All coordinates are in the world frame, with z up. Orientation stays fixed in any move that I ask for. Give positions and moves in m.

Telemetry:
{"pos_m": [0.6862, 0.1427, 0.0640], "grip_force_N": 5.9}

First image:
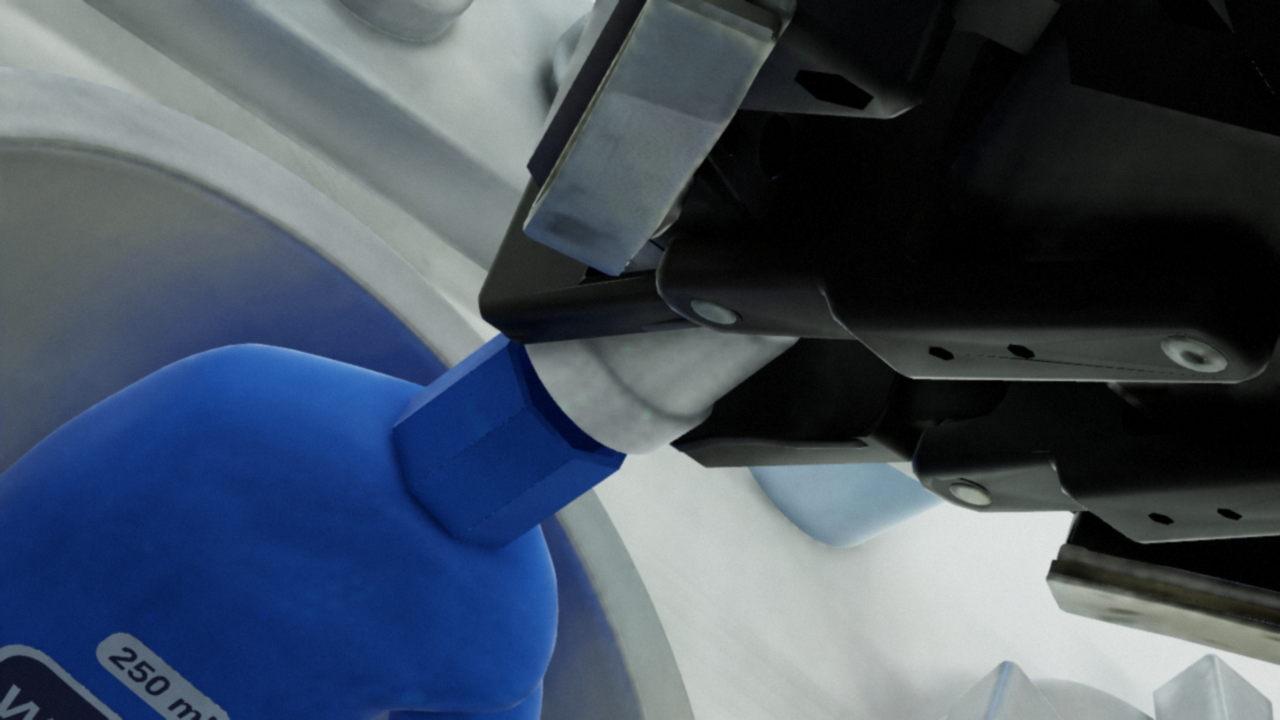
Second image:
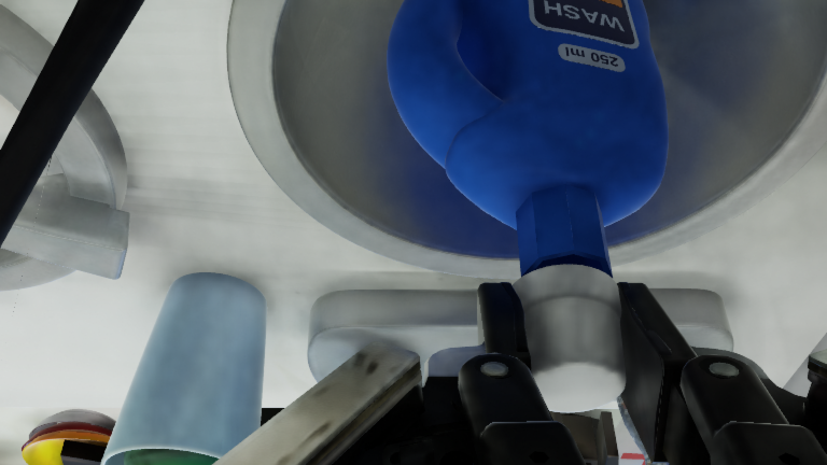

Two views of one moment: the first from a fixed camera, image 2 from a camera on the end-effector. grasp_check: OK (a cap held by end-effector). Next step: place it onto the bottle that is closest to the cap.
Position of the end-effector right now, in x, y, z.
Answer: [0.6862, 0.1427, 0.0640]
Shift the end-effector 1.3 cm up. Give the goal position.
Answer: [0.6862, 0.1427, 0.0770]
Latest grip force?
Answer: 5.9 N
